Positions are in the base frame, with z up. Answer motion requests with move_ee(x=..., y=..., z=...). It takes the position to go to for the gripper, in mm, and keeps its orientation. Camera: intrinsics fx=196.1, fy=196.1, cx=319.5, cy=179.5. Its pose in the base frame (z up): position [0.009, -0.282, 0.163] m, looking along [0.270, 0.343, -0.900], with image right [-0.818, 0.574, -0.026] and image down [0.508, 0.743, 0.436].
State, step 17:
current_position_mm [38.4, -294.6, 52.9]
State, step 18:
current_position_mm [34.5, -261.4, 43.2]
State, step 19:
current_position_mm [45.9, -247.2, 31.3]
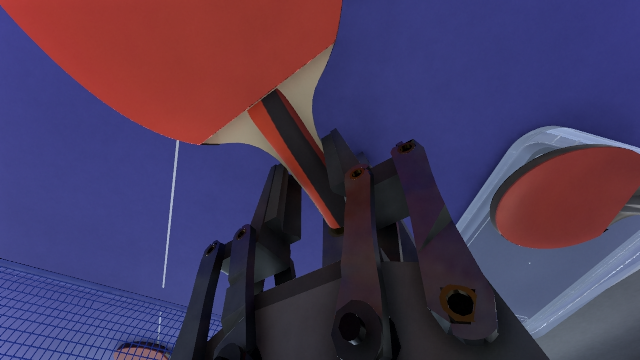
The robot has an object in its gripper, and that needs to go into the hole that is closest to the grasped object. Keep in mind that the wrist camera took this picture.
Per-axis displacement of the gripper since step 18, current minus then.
[11.4, 14.2, -11.9]
